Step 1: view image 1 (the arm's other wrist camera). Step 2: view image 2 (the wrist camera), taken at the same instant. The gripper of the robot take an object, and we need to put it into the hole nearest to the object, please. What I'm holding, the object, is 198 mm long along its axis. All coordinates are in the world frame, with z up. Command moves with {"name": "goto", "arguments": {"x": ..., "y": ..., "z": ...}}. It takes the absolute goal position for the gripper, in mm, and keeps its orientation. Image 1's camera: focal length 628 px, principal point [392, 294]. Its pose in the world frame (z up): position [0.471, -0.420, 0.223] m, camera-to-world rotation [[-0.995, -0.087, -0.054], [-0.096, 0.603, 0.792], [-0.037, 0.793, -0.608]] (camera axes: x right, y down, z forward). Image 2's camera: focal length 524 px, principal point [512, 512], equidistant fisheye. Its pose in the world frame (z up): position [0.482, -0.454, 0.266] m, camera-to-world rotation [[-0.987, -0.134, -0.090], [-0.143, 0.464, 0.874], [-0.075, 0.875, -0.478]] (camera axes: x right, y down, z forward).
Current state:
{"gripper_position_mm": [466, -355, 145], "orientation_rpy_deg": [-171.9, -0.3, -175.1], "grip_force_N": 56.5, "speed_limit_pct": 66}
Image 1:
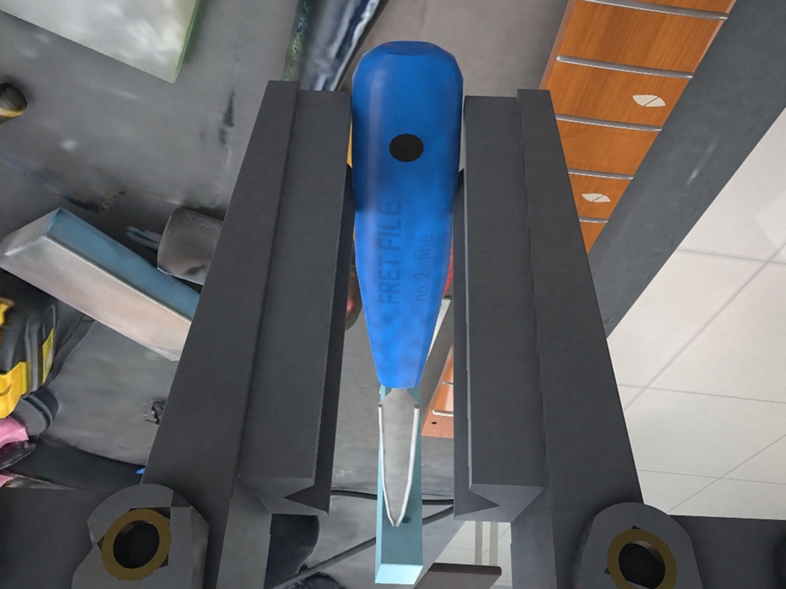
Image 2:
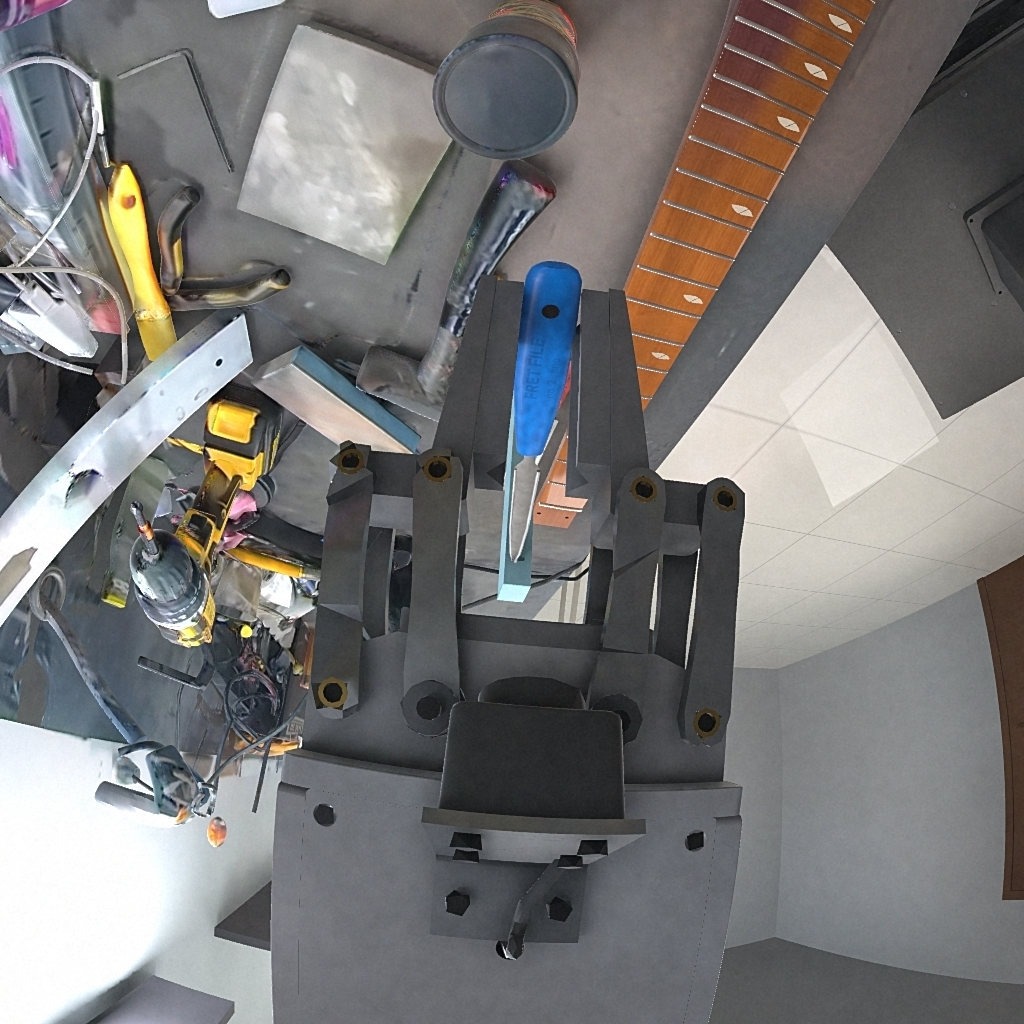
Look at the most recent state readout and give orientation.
[-171.9, -0.3, -175.1]

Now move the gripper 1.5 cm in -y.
{"name": "goto", "arguments": {"x": 466, "y": -370, "z": 145}}
